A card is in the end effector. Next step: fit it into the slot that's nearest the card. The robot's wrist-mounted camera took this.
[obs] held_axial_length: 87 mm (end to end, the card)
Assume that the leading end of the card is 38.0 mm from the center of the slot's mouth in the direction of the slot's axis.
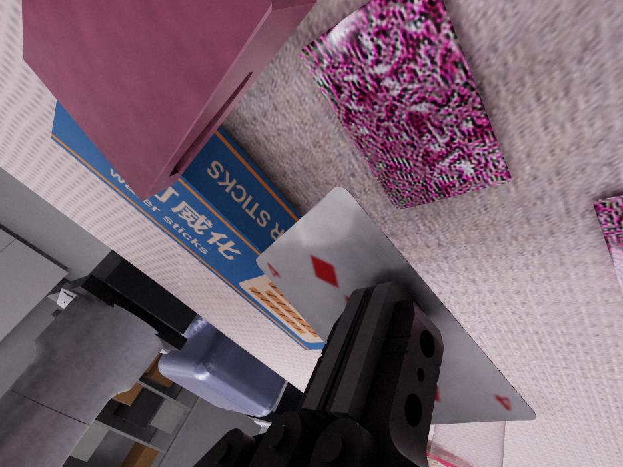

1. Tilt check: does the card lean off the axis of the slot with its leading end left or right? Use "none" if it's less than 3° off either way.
left
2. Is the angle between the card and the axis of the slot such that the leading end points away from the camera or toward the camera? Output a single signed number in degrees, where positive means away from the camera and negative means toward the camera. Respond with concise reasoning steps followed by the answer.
If it were straight, the card would be seen about 96° from end-on
It's seen about 89° from end-on
Its tail end leans 96 - 89 = 7° toward the camera, so its leading end points away from the camera
=> 7
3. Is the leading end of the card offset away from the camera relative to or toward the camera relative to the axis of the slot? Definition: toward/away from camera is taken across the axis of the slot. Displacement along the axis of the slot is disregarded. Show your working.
Leading end at [288, 229], slot at [202, 134]
Gap along the axis ≈ 38.0 mm
Pushed straight in, it lands at [210, 122]
Its miss has a component of 5.4 px toward the camera
Scale that way ≈ 0.86 px/mm
Offset = 5.4 / 0.86 = 6.3 mm
=> toward
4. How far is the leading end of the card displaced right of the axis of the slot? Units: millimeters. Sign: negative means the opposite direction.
4.2
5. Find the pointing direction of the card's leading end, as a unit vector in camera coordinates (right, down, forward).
[-0.65, -0.75, -0.11]
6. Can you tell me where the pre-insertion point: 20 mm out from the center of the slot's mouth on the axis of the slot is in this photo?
[242, 189]
